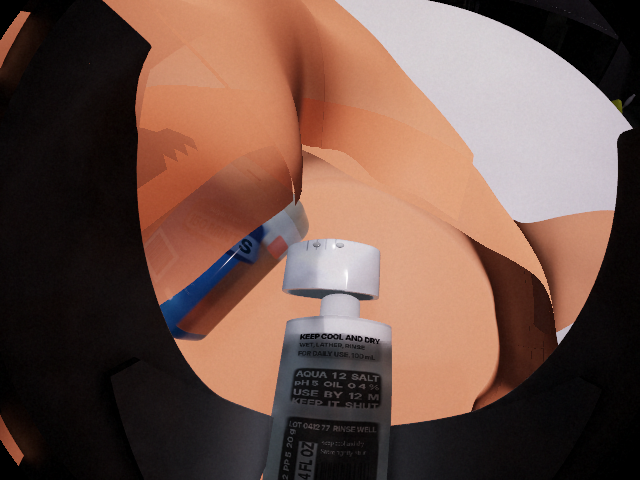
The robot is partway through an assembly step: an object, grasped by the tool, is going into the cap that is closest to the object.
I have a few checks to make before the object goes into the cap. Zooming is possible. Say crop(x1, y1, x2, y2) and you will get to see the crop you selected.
crop(230, 260, 430, 460)
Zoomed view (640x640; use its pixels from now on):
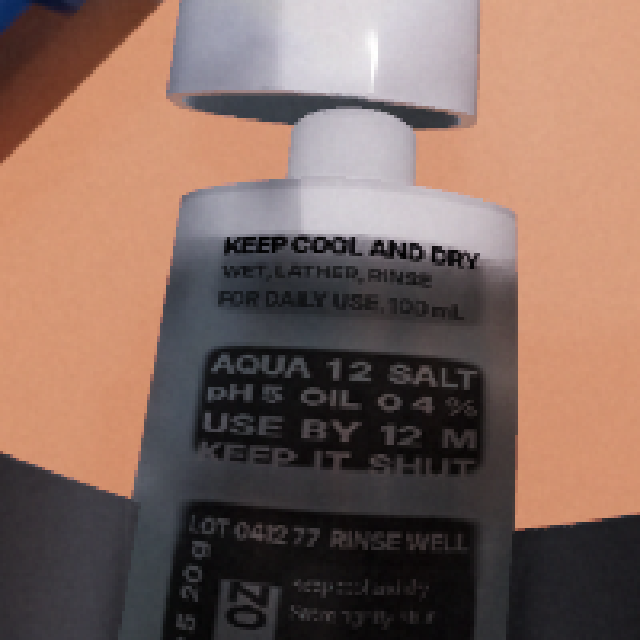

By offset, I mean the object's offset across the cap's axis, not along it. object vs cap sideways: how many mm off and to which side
5.3 mm, right

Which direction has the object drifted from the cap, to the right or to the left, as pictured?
It has drifted to the right.

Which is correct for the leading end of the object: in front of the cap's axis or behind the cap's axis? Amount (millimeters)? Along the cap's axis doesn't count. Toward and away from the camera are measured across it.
Unclear from this view: somewhere between 11.0 mm in front and 0.0 mm. I'd look again from closer, or from another side.

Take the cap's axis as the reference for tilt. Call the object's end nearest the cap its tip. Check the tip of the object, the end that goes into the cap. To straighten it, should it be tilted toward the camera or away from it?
Toward the camera
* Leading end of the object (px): (354, 136)
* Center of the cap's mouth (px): (319, 111)
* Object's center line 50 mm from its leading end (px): (323, 495)
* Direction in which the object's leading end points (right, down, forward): [0.10, -0.77, 0.63]
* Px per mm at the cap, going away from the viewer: 1.2
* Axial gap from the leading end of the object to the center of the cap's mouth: 3.5 mm
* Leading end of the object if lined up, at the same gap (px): (317, 135)
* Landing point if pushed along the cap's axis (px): (356, 112)
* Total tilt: 17°
